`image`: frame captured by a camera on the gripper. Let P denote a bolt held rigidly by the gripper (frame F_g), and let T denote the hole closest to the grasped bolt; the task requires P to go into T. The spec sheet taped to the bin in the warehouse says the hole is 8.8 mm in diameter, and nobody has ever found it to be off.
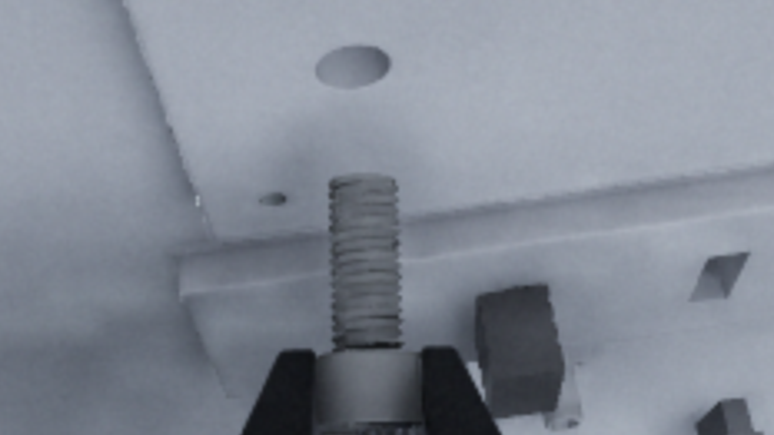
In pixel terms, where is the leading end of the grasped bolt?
[363, 182]
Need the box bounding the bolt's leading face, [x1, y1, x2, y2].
[327, 173, 398, 190]
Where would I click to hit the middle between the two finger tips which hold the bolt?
[380, 358]
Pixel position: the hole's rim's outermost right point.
[390, 63]
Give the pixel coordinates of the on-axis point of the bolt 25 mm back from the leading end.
[369, 398]
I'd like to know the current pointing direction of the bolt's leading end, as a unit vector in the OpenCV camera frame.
[-0.03, -0.99, 0.13]
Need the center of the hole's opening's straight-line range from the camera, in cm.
15.6 cm
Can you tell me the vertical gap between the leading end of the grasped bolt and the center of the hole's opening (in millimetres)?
15 mm
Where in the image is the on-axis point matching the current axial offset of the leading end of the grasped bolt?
[369, 177]
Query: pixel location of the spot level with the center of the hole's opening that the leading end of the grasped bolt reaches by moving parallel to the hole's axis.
[346, 74]
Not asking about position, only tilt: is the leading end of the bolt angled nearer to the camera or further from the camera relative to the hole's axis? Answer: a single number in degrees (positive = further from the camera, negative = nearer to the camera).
-14.9
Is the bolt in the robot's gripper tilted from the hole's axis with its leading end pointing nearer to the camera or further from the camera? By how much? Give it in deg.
nearer, 14.9 degrees
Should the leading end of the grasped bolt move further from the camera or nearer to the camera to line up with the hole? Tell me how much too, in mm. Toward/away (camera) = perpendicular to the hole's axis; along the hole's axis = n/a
nearer, 1 mm
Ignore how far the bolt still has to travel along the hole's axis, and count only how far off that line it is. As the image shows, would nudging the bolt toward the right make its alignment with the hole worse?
No
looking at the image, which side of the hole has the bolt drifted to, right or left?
left
